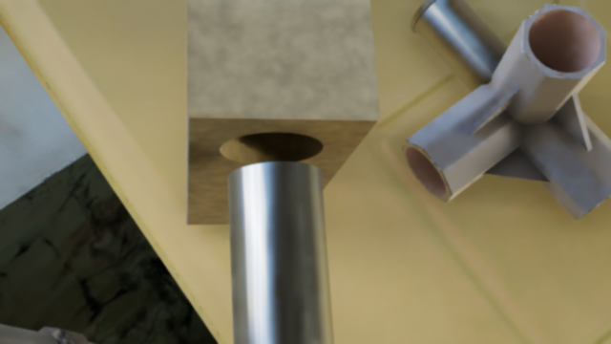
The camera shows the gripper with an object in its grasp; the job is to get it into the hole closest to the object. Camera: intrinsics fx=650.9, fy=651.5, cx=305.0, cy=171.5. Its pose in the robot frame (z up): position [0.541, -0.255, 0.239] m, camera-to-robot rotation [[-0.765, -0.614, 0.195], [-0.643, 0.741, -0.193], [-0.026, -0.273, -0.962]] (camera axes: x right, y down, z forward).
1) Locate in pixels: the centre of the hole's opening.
x=271, y=149
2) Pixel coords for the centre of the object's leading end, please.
x=274, y=174
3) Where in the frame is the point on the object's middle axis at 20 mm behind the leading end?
x=279, y=260
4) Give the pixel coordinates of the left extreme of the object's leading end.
x=227, y=176
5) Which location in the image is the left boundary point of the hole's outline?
x=220, y=151
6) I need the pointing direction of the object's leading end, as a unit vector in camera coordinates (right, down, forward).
[-0.07, -0.96, 0.27]
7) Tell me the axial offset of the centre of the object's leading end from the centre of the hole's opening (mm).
7.2
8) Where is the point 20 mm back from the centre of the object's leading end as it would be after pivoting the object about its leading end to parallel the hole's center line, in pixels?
x=278, y=260
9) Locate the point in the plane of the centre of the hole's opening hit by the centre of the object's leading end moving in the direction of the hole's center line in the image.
x=273, y=144
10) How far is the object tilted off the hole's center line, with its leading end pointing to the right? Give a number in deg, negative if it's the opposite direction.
-1
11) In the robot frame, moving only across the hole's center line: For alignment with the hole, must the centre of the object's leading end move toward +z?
no
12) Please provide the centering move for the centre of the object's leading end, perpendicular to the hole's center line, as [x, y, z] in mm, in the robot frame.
[0.5, 0.5, -3.7]
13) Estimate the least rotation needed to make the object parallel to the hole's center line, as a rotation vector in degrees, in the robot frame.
[0, 0, -1]
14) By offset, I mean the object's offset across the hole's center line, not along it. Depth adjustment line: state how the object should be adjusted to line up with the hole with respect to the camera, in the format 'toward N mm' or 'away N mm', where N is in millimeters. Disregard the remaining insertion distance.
away 3.7 mm
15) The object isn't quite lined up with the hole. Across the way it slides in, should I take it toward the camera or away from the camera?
away
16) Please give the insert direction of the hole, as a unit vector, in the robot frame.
[0.68, -0.73, 0.00]
